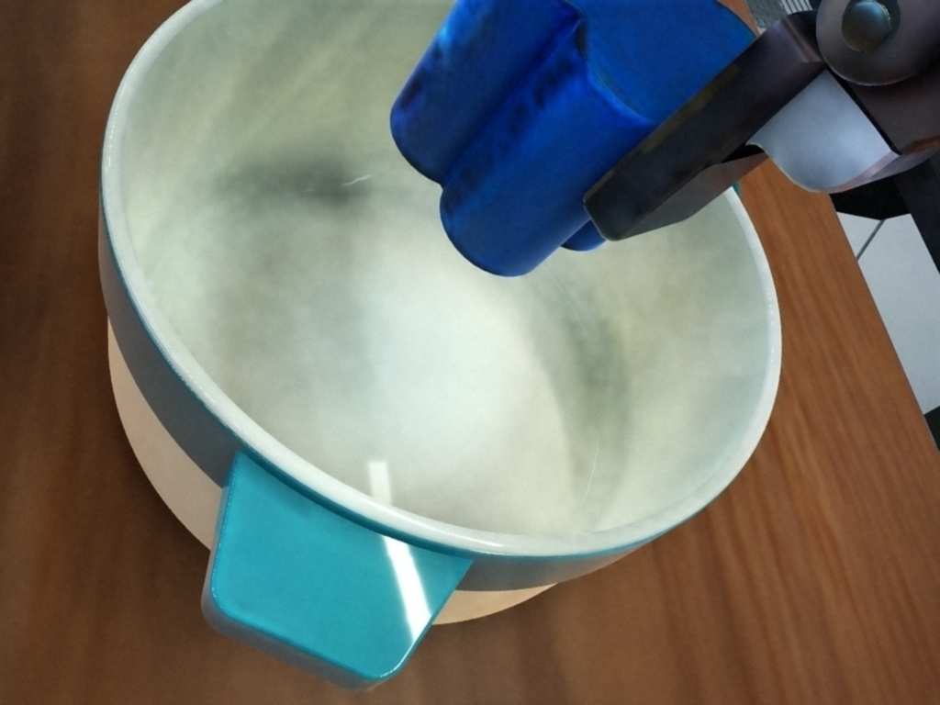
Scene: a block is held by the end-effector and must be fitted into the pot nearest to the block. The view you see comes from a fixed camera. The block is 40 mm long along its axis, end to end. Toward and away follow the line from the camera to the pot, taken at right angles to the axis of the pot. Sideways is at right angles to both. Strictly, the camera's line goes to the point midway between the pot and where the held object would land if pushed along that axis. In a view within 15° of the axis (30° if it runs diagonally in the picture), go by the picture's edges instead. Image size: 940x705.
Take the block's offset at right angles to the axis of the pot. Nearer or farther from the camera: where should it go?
nearer

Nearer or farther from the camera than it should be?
farther

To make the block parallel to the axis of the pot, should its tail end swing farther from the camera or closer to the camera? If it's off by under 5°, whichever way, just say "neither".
neither

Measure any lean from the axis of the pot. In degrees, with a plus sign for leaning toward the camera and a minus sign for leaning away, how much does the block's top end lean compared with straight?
+3°

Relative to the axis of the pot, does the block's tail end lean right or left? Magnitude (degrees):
Right, 8°

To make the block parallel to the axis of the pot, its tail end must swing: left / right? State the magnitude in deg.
Left, 8°
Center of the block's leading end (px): (505, 171)
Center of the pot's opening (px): (486, 203)
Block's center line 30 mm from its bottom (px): (609, 54)
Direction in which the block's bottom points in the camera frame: [-0.46, 0.38, 0.80]
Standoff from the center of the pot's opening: 5.9 mm
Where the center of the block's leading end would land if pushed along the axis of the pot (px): (491, 193)
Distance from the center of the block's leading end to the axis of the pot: 3.0 mm
